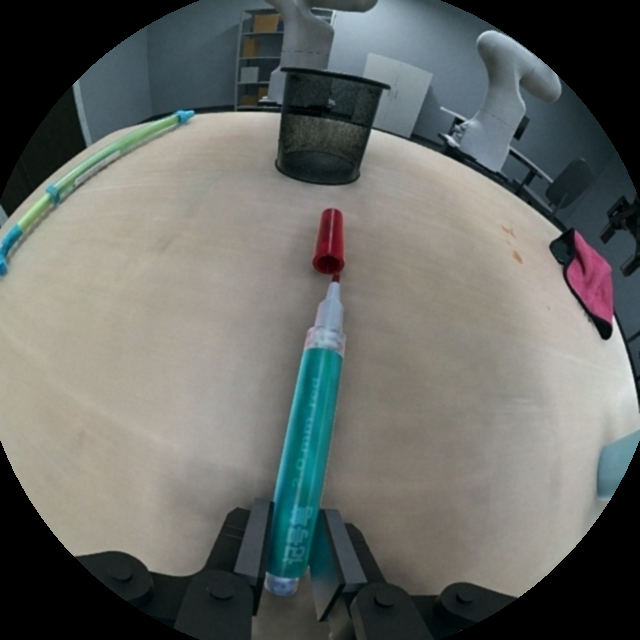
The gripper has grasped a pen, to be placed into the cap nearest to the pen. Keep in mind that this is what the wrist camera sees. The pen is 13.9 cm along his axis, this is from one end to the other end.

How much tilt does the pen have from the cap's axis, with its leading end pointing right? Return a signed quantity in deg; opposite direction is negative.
5
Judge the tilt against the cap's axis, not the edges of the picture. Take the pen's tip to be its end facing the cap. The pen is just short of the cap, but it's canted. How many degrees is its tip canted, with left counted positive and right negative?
-5°
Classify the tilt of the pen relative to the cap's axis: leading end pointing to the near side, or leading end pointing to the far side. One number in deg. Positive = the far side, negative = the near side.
1
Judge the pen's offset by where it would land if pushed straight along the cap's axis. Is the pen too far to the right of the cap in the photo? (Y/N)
Y
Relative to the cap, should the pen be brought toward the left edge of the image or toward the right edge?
It should be brought toward the left edge.
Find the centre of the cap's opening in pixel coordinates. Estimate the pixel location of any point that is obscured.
(328, 264)
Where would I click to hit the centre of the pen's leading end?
(336, 274)
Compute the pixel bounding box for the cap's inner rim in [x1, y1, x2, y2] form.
[316, 255, 340, 272]
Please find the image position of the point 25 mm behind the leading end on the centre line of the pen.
(329, 316)
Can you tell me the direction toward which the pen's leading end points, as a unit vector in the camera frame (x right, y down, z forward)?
[0.16, -0.84, 0.52]
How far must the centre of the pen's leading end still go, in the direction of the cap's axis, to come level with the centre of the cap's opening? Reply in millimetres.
6.8 mm
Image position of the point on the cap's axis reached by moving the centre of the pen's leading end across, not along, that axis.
(327, 274)
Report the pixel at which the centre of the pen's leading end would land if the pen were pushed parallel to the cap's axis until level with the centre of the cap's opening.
(337, 264)
